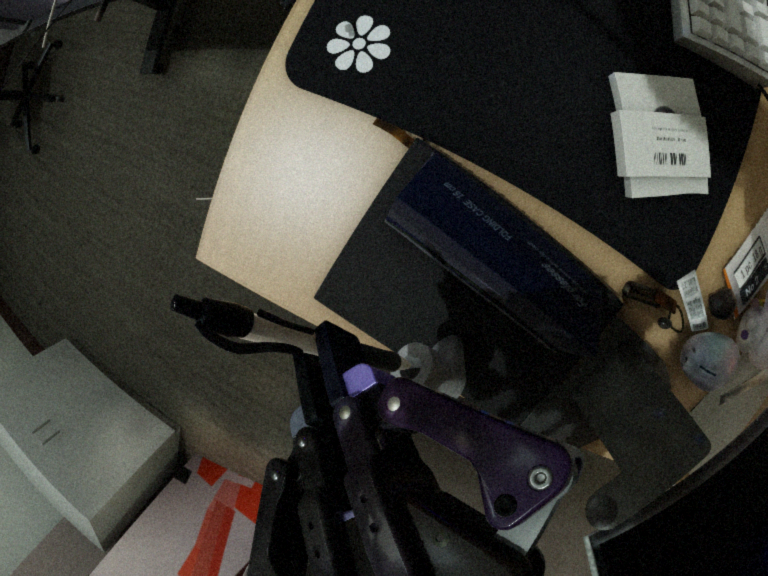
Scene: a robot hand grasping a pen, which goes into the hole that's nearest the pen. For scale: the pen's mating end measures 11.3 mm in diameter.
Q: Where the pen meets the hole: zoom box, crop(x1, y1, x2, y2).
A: crop(340, 330, 440, 430)
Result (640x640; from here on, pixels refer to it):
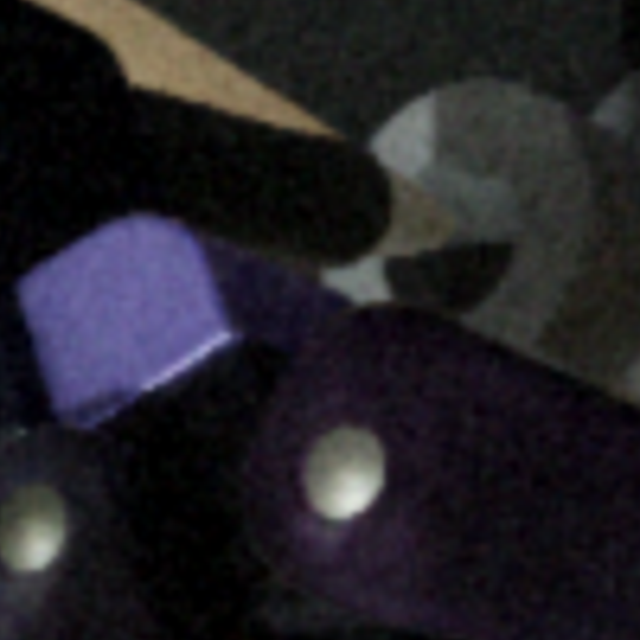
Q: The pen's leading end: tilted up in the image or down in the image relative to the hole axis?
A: Up
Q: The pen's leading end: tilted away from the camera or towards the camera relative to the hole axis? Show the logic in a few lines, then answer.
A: If it were straight, the pen would be seen about 43° from end-on
It's seen about 30° from end-on
Its back end leans 43 - 30 = 13° towards the camera, so its leading end points away from the camera
Final answer: Away
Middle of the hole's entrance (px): (449, 236)
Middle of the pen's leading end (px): (438, 227)
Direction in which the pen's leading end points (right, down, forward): [0.54, 0.29, 0.79]
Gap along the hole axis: 2.3 mm
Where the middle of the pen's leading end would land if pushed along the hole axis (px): (453, 233)
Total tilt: 15 deg
